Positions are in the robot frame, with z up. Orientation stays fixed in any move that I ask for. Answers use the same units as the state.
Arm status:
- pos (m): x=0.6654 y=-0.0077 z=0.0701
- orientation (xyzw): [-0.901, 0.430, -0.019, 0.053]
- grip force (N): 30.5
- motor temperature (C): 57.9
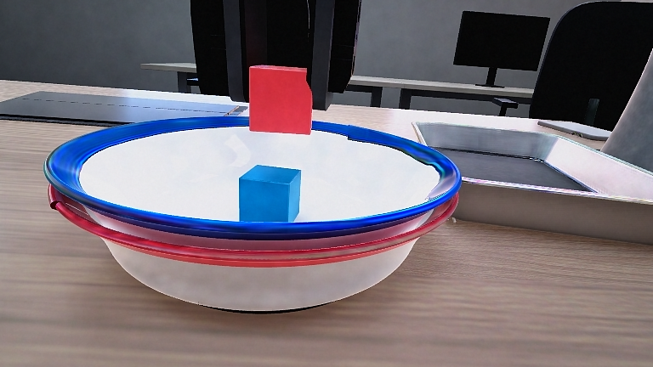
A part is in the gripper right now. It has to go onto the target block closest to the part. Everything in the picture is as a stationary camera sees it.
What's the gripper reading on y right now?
-0.0077
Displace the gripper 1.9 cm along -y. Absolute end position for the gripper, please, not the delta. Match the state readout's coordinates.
x=0.6654 y=-0.0267 z=0.0701
